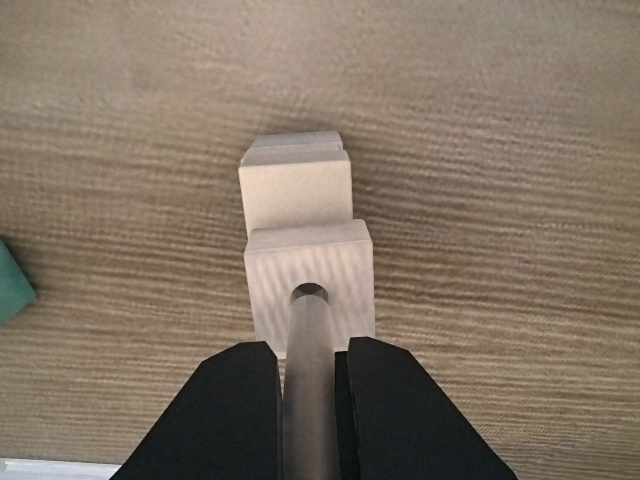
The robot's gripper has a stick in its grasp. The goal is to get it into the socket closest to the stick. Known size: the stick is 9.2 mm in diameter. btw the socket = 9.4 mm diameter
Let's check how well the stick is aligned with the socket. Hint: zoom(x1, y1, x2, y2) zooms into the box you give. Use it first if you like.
zoom(240, 250, 460, 470)
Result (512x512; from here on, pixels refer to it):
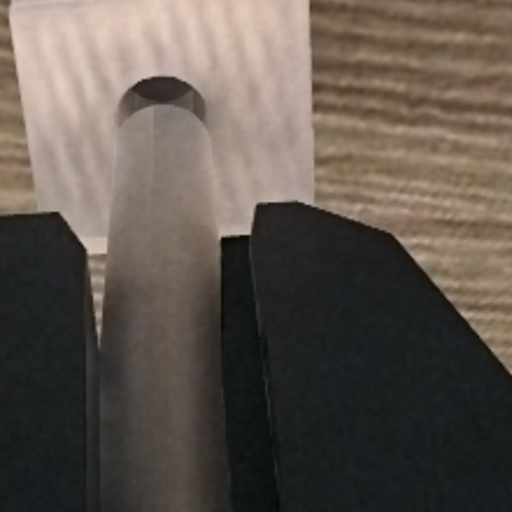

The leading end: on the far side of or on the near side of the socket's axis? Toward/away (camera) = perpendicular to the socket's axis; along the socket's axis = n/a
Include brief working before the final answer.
Leading end at (162, 145), socket at (162, 119)
Gap along the axis ≈ 9.2 mm
Pushed straight in, it lands at (162, 99)
Its miss has a component of 20.5 px to the near side
Scale that way ≈ 8.44 px/mm
Offset = 20.5 / 8.44 = 2.4 mm
Final answer: near side

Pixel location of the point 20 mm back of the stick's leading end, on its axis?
(163, 278)

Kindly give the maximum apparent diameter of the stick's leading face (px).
96

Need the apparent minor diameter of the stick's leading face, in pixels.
83

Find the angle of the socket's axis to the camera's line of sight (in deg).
29

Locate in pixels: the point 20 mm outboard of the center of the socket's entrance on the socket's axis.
(162, 233)

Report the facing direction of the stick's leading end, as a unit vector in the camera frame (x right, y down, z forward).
[-0.02, -0.37, 0.93]

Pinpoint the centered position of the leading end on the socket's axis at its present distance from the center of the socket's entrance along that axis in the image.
(162, 166)

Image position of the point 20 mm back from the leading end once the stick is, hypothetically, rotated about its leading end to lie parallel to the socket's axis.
(163, 277)
